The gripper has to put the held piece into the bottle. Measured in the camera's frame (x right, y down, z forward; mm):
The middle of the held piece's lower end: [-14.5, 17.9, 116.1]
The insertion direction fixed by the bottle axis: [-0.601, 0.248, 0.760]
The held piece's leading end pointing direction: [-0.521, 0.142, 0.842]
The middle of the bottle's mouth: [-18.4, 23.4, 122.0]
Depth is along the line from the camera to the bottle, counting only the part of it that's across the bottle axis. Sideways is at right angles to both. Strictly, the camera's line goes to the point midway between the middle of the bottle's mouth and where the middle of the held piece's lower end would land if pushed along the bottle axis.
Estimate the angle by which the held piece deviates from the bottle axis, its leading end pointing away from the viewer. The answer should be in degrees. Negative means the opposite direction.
7
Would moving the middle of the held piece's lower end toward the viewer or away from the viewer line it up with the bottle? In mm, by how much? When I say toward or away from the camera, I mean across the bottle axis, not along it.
Away, 0.2 mm
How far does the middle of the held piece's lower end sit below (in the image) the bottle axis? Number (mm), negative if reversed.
-3.7
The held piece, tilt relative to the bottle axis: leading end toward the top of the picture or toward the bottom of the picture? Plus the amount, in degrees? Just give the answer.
Up, 5°
